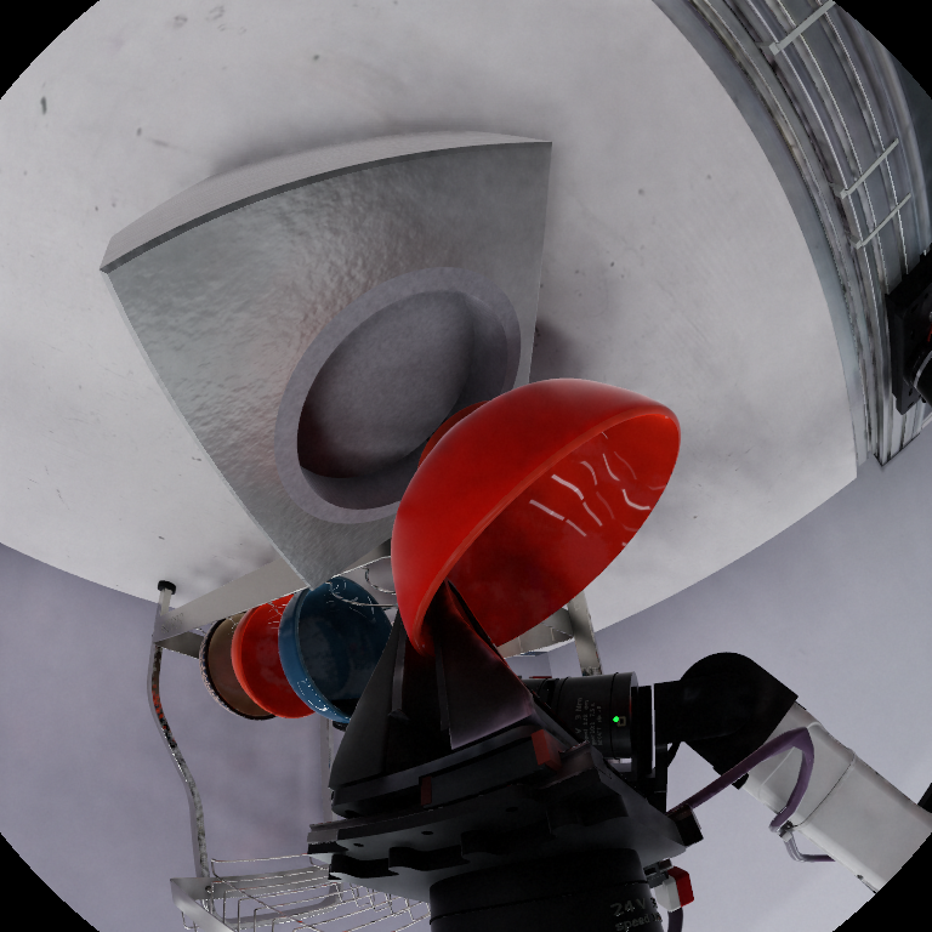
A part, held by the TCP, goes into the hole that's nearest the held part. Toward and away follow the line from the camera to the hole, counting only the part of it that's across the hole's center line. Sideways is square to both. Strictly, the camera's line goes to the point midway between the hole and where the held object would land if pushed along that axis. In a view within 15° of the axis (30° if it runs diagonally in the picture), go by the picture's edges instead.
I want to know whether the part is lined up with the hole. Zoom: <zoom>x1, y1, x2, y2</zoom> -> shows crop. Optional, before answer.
<zoom>110, 200, 670, 760</zoom>
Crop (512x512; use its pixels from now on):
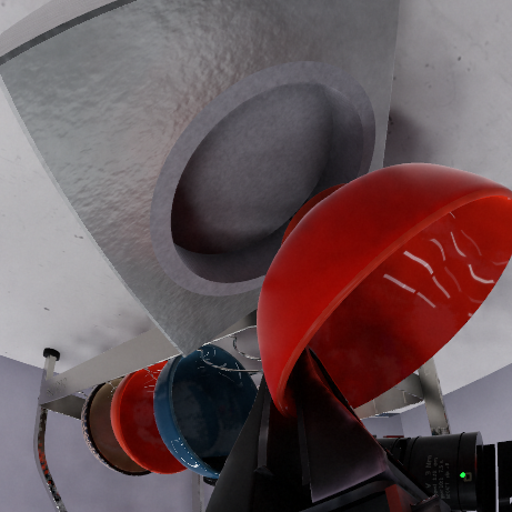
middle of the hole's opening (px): x=279, y=193
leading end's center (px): x=330, y=231
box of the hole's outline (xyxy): [170, 82, 363, 283]
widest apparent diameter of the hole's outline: 233 px
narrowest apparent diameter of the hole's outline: 152 px
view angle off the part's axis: 53°
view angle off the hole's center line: 51°
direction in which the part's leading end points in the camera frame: [-0.54, -0.60, 0.59]
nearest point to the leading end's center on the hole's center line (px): x=292, y=205
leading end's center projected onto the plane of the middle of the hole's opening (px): x=318, y=221
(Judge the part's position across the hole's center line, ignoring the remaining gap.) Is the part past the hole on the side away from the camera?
Yes
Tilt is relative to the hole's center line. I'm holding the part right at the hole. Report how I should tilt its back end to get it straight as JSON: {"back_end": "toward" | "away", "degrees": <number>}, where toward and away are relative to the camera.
{"back_end": "away", "degrees": 8}
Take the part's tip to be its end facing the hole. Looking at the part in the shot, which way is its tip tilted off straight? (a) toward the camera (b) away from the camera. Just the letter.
b
